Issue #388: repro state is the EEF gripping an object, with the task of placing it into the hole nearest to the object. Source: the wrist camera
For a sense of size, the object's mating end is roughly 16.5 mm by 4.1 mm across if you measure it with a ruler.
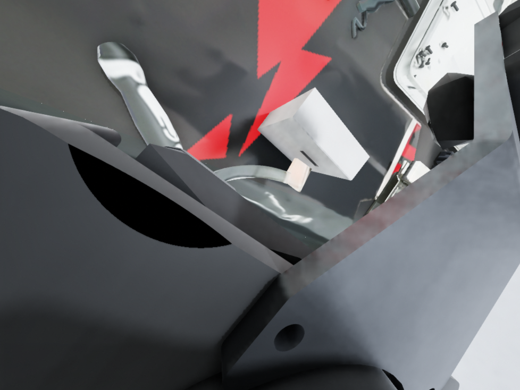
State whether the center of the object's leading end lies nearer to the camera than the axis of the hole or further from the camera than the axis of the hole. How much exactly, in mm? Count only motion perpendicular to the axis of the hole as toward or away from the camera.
Can't tell exactly from this view: probably between 10.0 mm nearer and 1.0 mm further. I'd look again from closer, or from another side.
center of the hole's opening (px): (309, 158)
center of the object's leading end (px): (305, 163)
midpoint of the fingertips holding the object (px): (220, 228)
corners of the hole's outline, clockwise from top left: (299, 150), (303, 150), (319, 166), (315, 166)
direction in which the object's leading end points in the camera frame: [0.61, -0.79, -0.01]
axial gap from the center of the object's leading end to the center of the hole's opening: 5.0 mm
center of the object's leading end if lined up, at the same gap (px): (305, 164)
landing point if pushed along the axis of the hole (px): (309, 157)
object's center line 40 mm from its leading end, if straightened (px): (271, 208)
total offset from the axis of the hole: 2.3 mm
